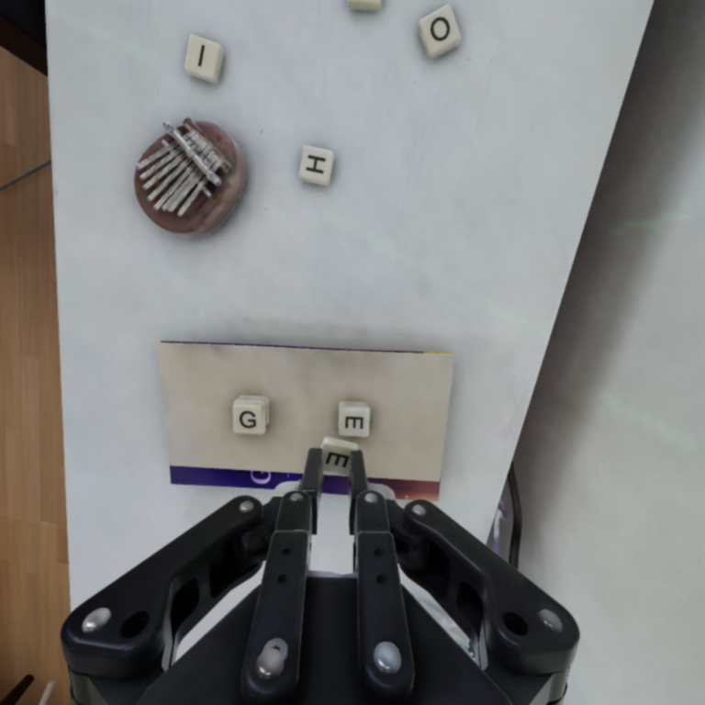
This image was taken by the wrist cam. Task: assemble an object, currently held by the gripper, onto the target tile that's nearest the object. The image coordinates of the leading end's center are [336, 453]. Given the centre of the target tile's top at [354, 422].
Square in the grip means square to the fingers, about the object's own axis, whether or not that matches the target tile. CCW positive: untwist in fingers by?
+13.4°
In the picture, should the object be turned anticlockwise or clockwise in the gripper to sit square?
anticlockwise
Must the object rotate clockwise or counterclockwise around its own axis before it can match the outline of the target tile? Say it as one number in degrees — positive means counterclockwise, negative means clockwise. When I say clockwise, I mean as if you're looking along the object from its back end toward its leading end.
14.8
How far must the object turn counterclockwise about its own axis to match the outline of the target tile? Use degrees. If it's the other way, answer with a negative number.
14.8
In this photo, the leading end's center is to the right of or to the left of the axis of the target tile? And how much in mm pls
left, 7.4 mm
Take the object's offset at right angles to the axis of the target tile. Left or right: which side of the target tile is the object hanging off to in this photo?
left
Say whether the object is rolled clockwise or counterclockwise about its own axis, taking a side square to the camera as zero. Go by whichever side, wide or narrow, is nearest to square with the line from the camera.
clockwise
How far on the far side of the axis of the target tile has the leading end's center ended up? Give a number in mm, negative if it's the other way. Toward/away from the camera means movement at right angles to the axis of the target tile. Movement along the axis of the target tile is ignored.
6.8
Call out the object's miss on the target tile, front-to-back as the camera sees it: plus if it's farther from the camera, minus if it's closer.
+6.8 mm
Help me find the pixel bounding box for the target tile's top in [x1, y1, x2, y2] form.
[338, 407, 370, 437]
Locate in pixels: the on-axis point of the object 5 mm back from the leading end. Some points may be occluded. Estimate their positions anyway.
[336, 459]
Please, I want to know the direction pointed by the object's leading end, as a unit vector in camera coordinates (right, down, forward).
[-0.02, -0.38, 0.93]
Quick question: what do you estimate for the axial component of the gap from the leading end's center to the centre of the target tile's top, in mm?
27.4 mm
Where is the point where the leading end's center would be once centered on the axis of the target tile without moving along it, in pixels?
[351, 444]
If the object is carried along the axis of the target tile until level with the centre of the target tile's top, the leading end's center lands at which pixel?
[341, 430]
